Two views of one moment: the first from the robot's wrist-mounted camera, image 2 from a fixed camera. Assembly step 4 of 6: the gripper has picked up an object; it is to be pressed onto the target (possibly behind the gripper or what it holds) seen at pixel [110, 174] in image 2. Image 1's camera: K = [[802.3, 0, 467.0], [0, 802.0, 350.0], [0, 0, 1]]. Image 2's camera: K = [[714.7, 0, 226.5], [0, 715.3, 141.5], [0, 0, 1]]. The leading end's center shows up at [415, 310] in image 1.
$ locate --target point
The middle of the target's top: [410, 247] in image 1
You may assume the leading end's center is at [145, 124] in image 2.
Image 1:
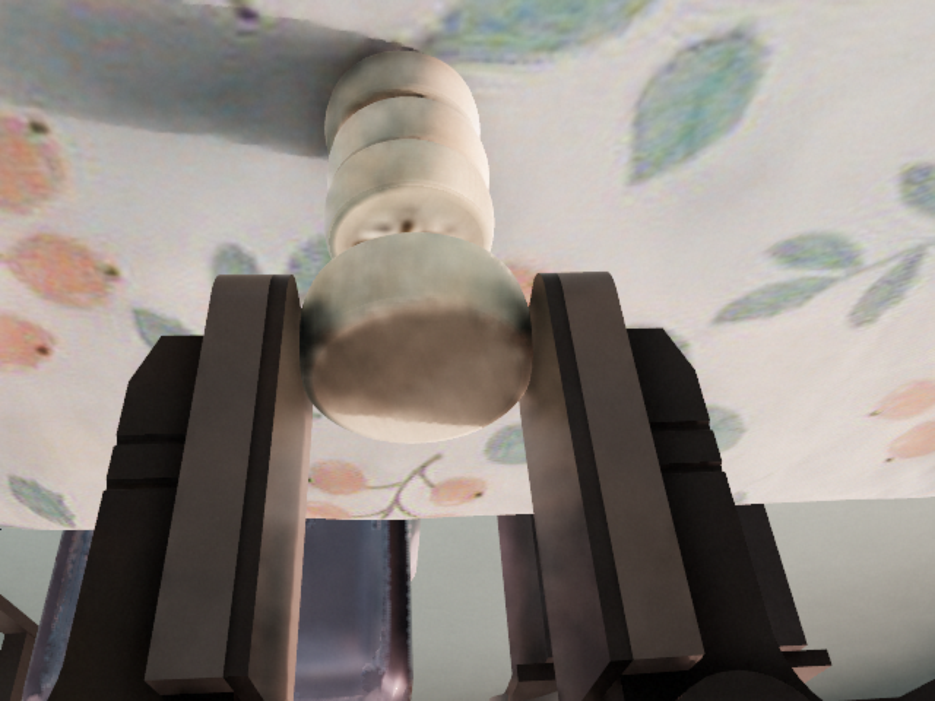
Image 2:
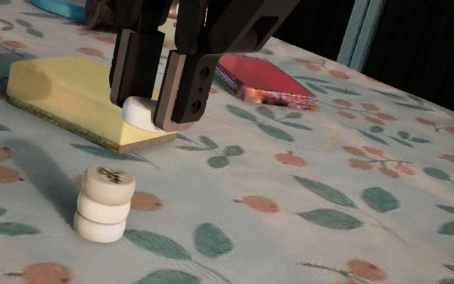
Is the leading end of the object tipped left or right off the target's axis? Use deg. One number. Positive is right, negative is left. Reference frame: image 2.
-3

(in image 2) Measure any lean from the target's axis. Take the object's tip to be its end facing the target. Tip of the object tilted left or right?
Left

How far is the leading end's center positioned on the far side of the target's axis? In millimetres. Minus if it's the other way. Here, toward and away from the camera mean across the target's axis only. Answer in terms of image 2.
12

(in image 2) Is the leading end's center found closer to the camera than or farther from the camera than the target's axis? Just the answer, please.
farther

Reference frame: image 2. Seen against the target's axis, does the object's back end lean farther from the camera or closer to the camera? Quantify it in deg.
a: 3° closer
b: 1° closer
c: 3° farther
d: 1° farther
c
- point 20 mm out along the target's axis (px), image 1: [414, 361]
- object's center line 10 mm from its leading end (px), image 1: [418, 381]
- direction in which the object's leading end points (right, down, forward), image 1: [-0.07, -0.76, 0.65]
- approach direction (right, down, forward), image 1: [-0.07, -0.81, 0.59]
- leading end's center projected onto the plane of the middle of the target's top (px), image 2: [134, 170]
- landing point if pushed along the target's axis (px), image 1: [409, 162]
